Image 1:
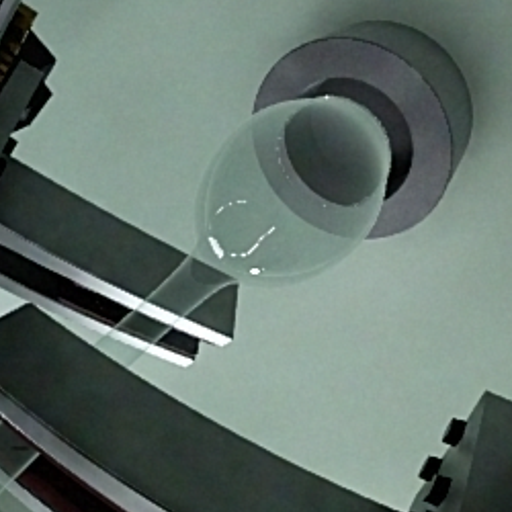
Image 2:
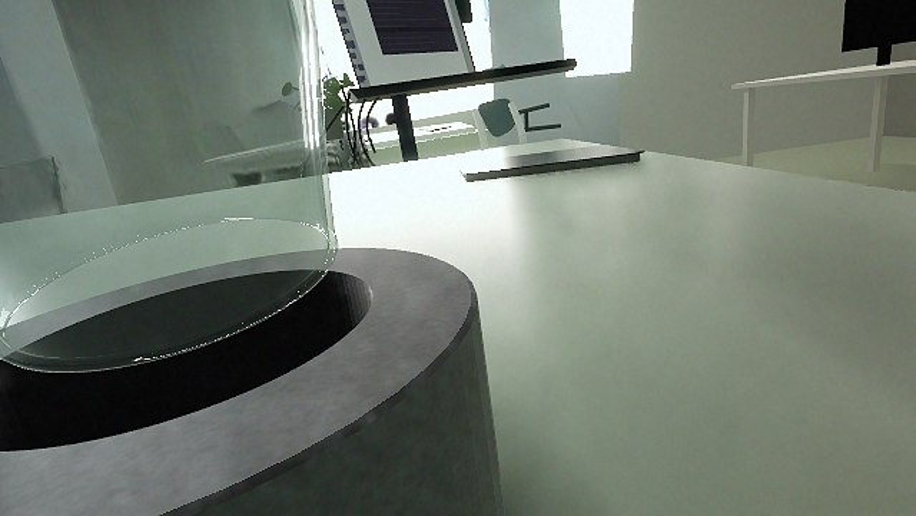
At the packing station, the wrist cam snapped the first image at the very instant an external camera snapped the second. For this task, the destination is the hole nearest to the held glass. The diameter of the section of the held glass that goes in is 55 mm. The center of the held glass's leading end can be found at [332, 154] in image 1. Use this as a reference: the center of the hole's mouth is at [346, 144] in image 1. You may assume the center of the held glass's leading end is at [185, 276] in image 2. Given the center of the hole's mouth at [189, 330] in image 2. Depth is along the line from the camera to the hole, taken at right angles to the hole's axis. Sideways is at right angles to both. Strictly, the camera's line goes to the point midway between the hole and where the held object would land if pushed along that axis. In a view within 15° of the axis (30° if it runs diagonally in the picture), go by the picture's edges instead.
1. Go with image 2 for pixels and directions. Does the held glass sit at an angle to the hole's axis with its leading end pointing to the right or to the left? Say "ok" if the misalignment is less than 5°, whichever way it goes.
ok
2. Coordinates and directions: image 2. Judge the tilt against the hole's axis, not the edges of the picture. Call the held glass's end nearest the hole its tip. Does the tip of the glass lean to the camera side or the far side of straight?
It leans to the far side, by 10°.
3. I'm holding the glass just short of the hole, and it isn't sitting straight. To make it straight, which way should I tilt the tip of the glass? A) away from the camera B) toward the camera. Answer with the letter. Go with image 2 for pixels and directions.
B
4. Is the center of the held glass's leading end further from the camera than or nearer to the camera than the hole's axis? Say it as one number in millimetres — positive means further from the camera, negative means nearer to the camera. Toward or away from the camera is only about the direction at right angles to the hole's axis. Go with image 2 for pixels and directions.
3
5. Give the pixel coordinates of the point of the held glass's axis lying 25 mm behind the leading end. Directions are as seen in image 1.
[315, 169]
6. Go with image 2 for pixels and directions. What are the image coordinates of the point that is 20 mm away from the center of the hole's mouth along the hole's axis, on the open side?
[151, 207]
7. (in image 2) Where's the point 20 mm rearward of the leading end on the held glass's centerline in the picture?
[140, 153]
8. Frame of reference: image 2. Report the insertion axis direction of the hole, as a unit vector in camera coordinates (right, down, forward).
[0.13, 0.95, 0.28]
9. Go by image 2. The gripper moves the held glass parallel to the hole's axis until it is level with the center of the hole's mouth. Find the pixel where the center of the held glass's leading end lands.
[199, 321]
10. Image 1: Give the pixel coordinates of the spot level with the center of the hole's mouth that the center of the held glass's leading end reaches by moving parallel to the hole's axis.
[339, 147]
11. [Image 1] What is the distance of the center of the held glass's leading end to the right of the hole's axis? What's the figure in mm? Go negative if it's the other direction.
-3
